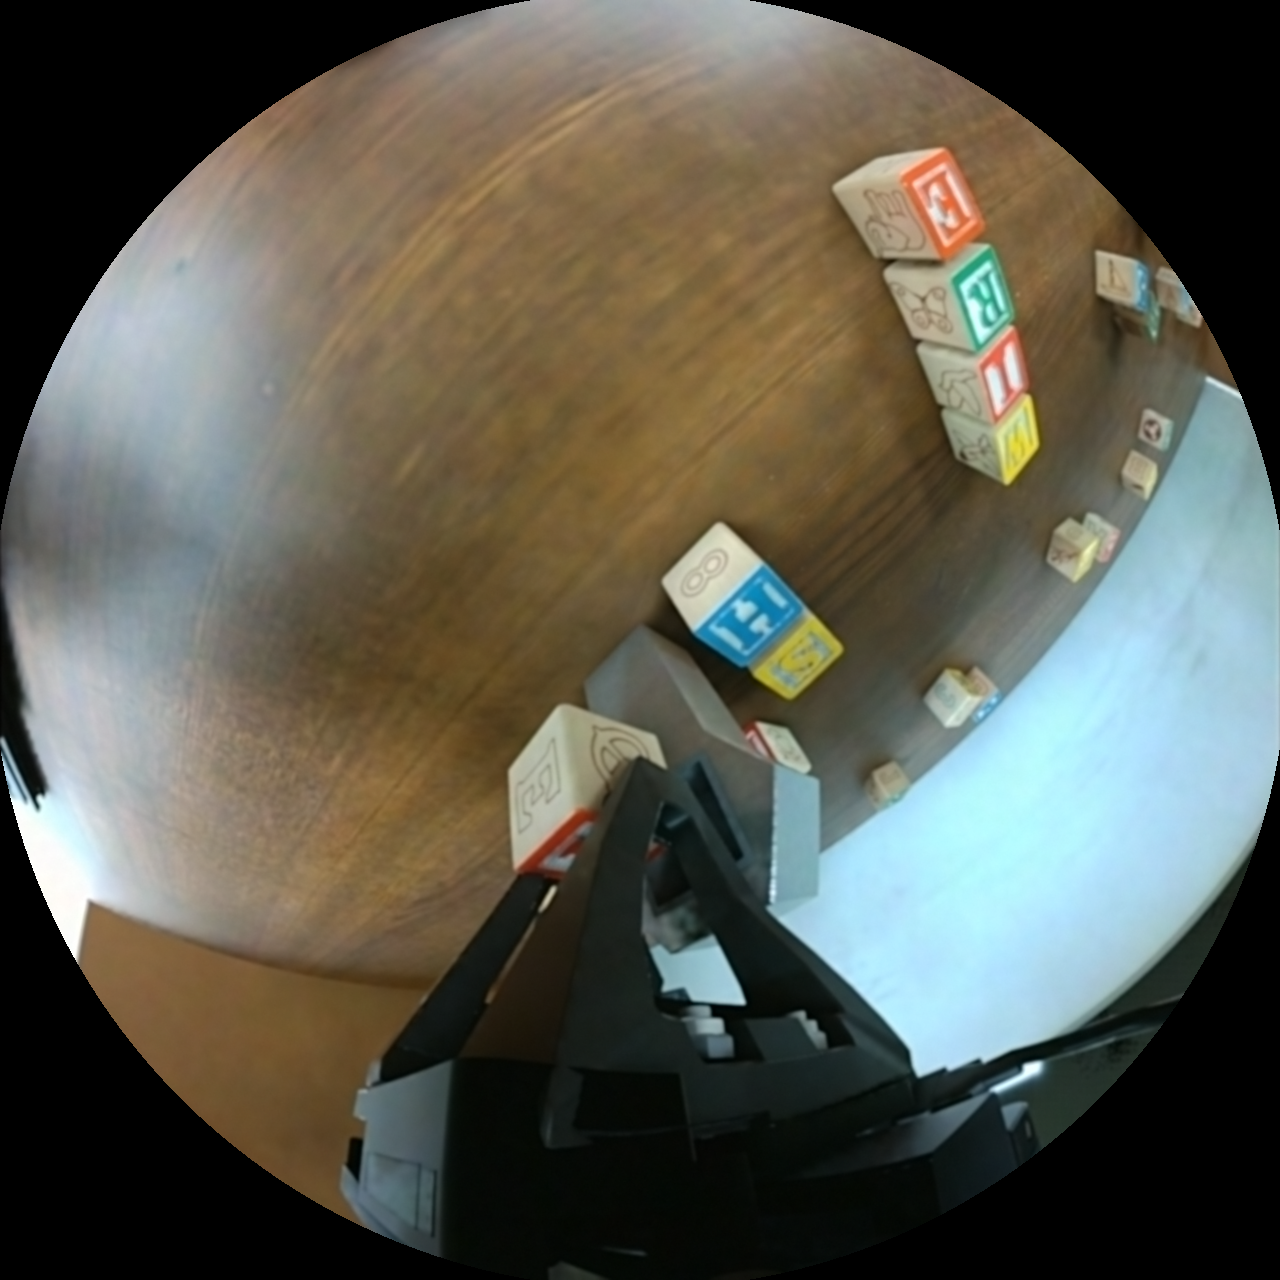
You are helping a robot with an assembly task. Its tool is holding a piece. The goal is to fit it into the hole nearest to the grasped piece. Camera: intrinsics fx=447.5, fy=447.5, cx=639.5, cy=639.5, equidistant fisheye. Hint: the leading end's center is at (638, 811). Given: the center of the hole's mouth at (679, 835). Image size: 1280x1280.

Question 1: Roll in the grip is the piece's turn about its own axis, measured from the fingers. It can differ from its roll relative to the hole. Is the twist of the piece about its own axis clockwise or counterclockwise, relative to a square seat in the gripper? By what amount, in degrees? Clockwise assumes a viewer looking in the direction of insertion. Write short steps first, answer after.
Across its leading end, its midline runs from (626, 768) to (651, 861)
Square in the fingers, that would run from (627, 767) to (650, 861)
So it's rolled about 1° counterclockwise
=> 1° counterclockwise
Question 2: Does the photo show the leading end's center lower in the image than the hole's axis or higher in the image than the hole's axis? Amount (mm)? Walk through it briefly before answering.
Leading end at (638, 811), hole at (679, 835)
Gap along the axis ≈ 12.3 mm
Pushed straight in, it lands at (668, 817)
Its miss has a component of 15.8 px up in the image
Scale that way ≈ 3.55 px/mm
Offset = 15.8 / 3.55 = 4.5 mm
=> 4.5 mm higher
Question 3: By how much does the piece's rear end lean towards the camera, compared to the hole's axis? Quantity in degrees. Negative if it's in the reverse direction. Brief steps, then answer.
If it were straight, the piece would be seen about 45° from end-on
It's seen about 53° from end-on
Its rear end leans 53 - 45 = 8° farther from the camera, so its leading end points closer to the camera
=> -8
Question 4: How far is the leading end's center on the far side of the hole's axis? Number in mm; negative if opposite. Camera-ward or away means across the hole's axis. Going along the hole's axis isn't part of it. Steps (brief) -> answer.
Leading end at (638, 811), hole at (679, 835)
Gap along the axis ≈ 12.3 mm
Pushed straight in, it lands at (668, 817)
Its miss has a component of 13.3 px farther from the camera
Scale that way ≈ 2.76 px/mm
Offset = 13.3 / 2.76 = 4.8 mm
=> 4.8
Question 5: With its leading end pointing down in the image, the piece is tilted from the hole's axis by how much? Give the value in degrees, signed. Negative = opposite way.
1
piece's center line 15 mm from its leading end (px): (589, 801)
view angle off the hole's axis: 40°
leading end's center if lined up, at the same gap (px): (648, 830)
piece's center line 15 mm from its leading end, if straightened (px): (594, 802)
